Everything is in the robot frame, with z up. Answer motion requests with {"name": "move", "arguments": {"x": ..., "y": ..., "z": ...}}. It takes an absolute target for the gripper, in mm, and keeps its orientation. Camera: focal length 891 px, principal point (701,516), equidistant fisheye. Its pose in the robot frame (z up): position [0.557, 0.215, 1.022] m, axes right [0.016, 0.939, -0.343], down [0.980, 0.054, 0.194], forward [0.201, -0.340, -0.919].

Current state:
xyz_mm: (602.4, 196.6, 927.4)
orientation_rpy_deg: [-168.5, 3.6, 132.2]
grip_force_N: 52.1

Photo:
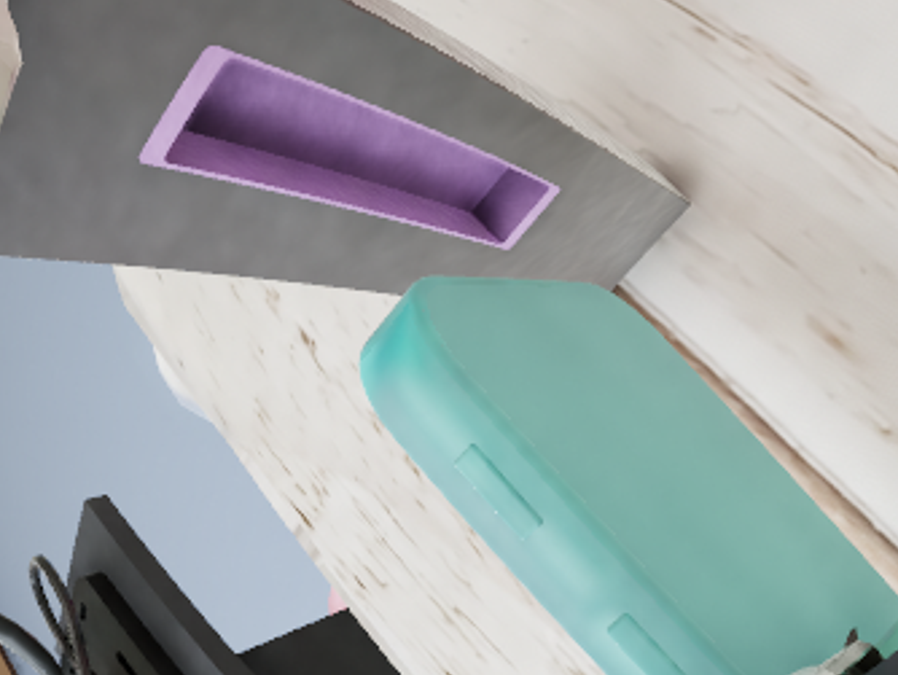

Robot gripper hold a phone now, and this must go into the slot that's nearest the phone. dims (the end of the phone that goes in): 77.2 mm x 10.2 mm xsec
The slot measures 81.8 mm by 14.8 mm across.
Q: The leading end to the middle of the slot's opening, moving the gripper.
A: {"name": "move", "arguments": {"x": 581.5, "y": 178.7, "z": 927.7}}
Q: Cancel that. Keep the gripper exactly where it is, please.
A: {"name": "move", "arguments": {"x": 602.4, "y": 196.6, "z": 927.4}}
